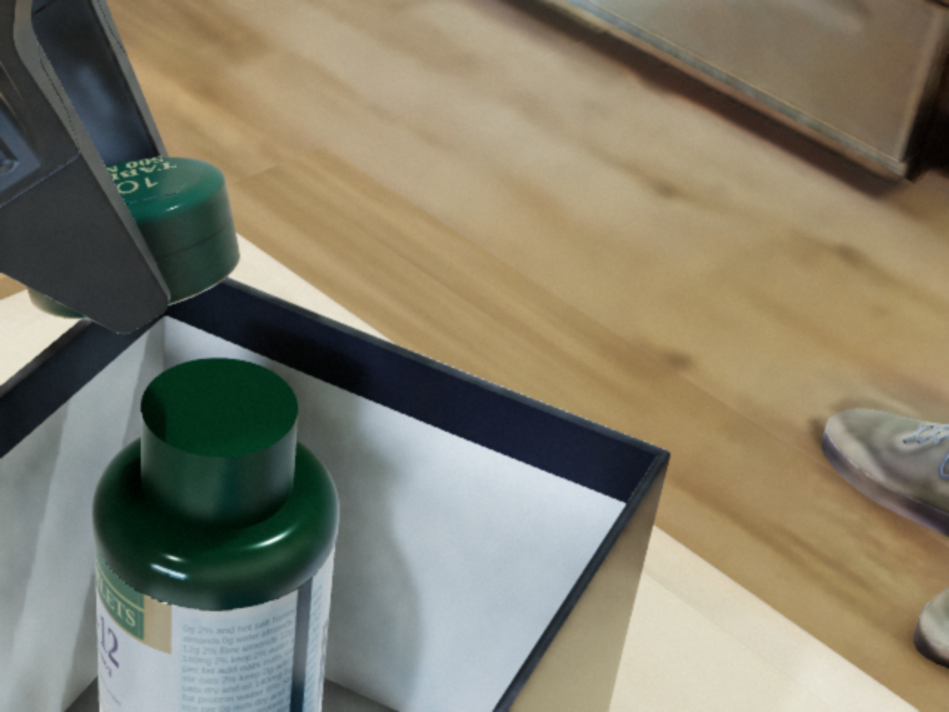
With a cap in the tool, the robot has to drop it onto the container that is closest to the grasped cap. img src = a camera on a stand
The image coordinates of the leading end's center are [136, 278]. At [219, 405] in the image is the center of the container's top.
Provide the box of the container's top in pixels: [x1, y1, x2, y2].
[140, 357, 297, 457]
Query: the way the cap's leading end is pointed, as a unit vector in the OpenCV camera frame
[0.15, 0.91, 0.39]
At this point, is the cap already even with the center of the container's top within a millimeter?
No
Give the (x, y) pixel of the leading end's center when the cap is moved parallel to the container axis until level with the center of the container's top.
[137, 404]
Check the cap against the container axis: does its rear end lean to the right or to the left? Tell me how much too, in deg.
Left, 13°
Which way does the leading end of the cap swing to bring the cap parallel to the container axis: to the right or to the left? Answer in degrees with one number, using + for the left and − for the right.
13
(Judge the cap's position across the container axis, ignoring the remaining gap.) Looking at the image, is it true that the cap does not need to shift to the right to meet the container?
No
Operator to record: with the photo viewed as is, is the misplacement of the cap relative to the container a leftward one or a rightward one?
Leftward
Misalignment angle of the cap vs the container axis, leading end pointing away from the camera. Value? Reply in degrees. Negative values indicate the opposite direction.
-17
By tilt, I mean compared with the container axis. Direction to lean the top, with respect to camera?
Toward the camera.
